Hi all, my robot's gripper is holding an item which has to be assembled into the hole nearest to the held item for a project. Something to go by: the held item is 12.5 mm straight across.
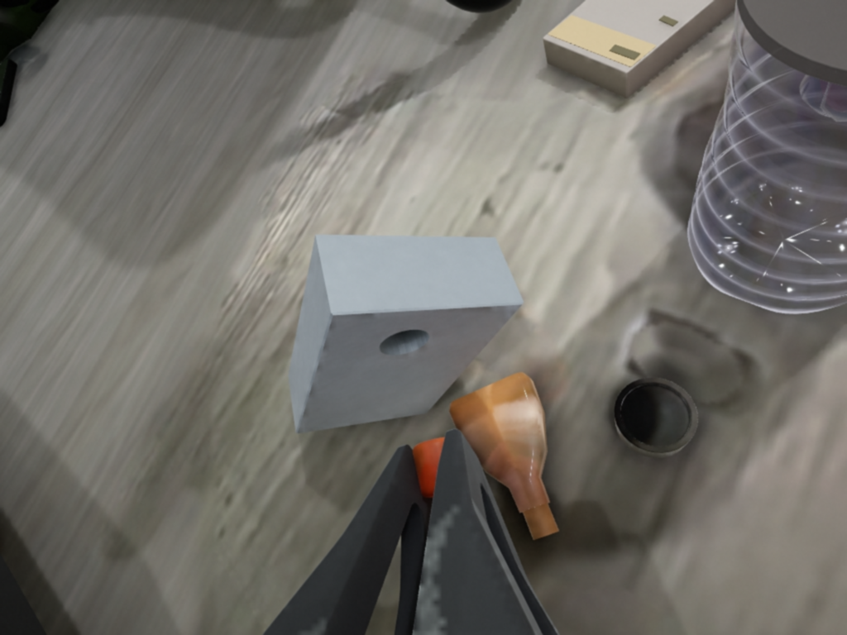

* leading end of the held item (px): (434, 442)
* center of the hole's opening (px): (404, 342)
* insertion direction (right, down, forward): [-0.26, -0.85, 0.47]
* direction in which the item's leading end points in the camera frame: [-0.20, -0.88, 0.43]

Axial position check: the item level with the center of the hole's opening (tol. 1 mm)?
no
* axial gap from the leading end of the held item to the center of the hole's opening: 27.7 mm
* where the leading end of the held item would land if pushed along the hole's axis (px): (409, 353)
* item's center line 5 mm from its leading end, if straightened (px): (439, 460)

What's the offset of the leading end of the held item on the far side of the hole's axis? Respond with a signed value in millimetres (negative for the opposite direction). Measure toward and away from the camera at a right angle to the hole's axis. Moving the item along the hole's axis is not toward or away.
7.9

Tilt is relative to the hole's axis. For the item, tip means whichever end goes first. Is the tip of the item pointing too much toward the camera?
Yes
